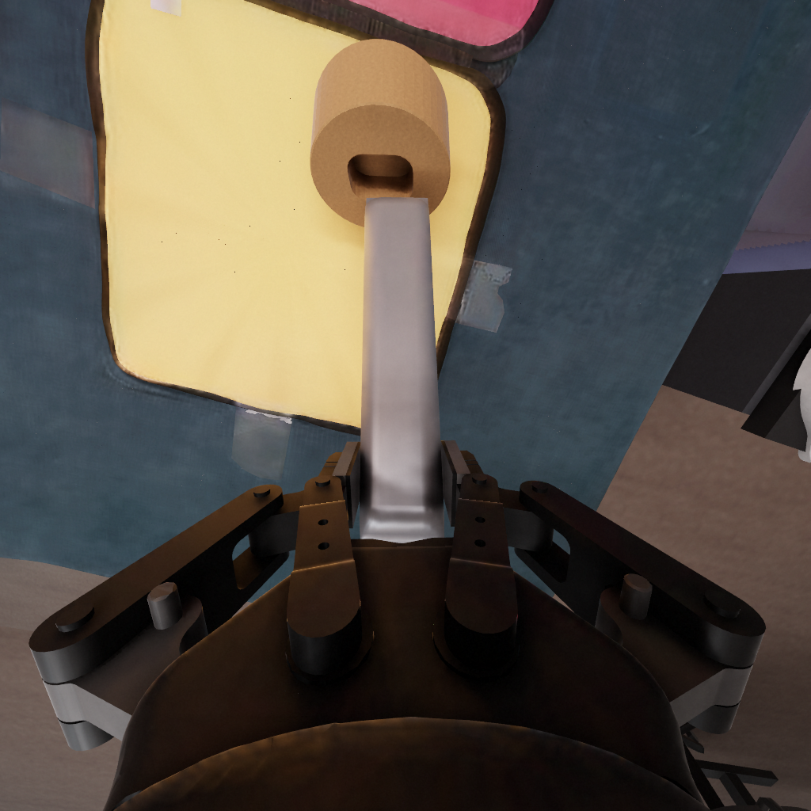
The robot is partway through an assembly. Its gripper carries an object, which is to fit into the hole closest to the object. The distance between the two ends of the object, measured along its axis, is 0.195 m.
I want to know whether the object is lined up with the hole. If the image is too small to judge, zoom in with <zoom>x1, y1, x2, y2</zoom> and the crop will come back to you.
<zoom>240, 90, 560, 410</zoom>
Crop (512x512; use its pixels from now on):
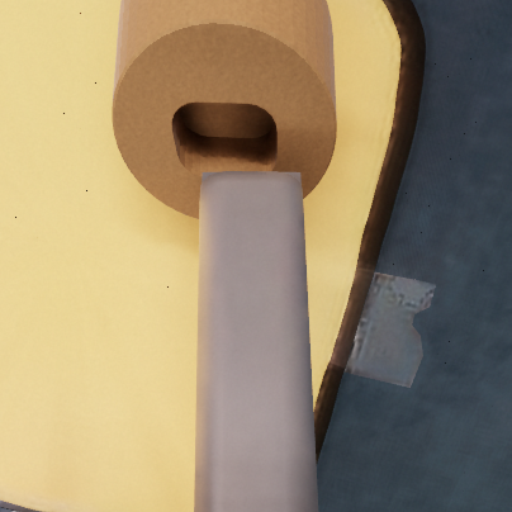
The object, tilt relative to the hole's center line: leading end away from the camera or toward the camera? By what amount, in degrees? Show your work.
If it were straight, the object would be seen about 45° from end-on
It's seen about 42° from end-on
Its tail end leans 45 - 42 = 3° toward the camera, so its leading end points away from the camera
Answer: away, 3°
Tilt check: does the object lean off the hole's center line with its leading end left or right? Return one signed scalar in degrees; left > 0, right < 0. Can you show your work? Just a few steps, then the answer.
Leading end at (251, 171)
50 mm back along its center line: (253, 287)
If it were straight, that would be at (251, 292)
The difference has a component of 1.9 px right
At about 2.9 px/mm, that's 1.9 / 2.9 = 0.7 mm
Its tail end leans asin(0.7 / 50) = 1° that way, so its leading end points left
Answer: 1
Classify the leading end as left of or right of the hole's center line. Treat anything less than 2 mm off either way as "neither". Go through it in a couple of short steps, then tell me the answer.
Leading end at (251, 171), hole at (226, 143)
Gap along the axis ≈ 11.1 mm
Pushed straight in, it lands at (251, 146)
Its miss has a component of 25.7 px right
Scale that way ≈ 2.7 px/mm
Offset = 25.7 / 2.7 = 9.5 mm
Answer: right
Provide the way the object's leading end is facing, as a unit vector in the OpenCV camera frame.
[-0.02, -0.96, 0.26]
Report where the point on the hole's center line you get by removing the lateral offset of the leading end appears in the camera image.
(225, 168)
